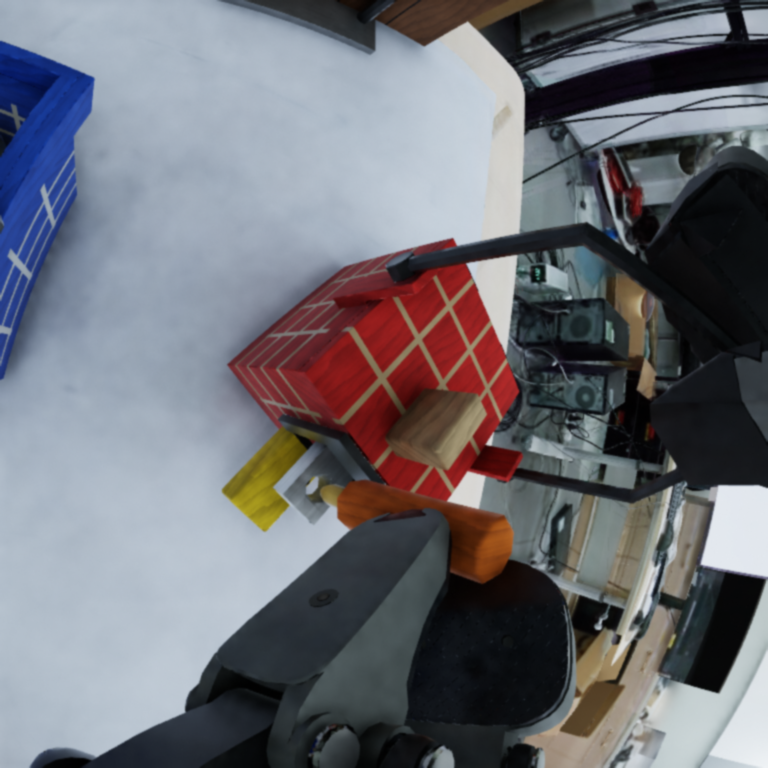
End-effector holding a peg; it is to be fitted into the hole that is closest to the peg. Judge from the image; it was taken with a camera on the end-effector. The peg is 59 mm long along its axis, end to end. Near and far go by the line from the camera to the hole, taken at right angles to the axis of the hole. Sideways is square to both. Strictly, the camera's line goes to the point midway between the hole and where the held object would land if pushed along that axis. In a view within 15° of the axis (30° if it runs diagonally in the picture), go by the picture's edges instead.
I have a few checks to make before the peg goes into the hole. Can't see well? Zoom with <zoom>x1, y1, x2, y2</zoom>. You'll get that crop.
<zoom>270, 450, 380, 560</zoom>
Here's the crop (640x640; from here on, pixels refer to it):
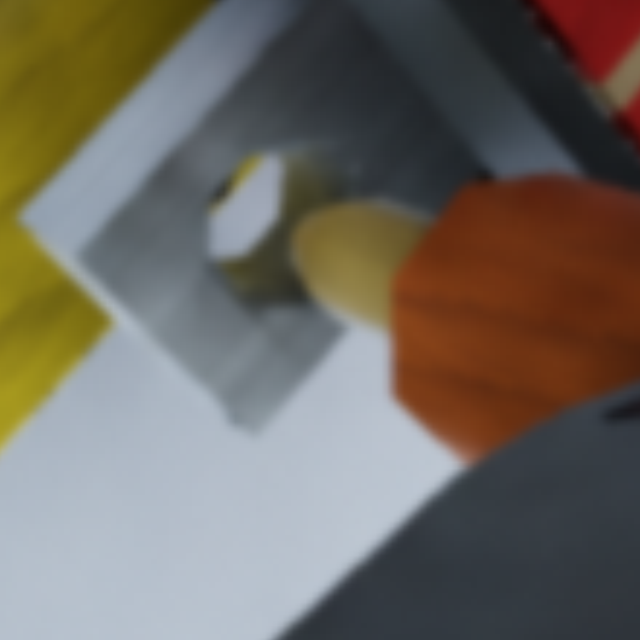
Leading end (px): (315,242)
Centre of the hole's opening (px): (280,227)
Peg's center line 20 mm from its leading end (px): (565,337)
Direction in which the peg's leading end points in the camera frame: [-0.66, 0.00, 0.75]
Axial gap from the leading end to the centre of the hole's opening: 3 mm
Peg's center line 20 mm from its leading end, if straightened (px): (557,368)
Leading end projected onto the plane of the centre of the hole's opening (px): (283,224)
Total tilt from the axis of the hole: 4.1°
